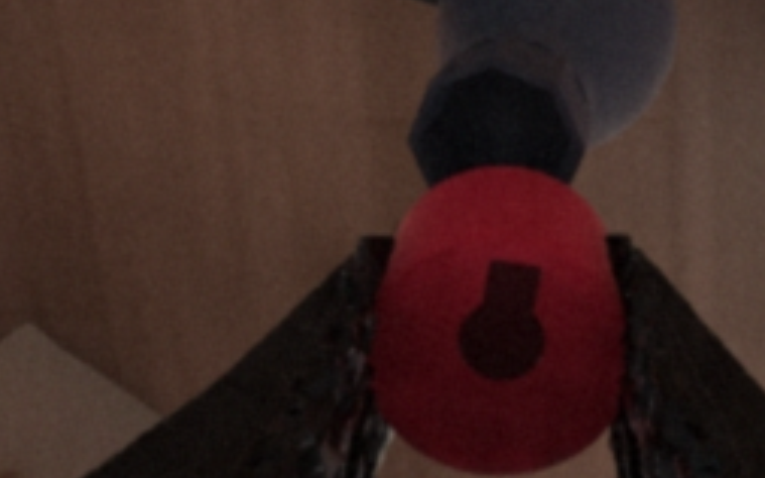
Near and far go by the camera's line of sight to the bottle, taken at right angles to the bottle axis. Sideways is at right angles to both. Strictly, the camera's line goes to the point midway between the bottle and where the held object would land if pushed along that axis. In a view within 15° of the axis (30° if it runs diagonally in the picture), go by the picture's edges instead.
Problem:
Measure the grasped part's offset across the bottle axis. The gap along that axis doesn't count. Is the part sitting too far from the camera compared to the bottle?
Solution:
Yes

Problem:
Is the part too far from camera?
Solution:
Yes

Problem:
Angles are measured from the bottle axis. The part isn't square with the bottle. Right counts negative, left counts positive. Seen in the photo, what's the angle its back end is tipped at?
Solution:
-9°

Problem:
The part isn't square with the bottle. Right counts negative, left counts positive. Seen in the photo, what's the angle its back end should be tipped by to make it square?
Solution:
9°

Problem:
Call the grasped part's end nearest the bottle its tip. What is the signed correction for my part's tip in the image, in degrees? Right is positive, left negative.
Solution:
9°

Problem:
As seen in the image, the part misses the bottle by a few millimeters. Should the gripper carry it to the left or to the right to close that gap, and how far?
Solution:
To the left, 7.8 mm

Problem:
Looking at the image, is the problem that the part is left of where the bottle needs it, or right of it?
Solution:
It's right of it.
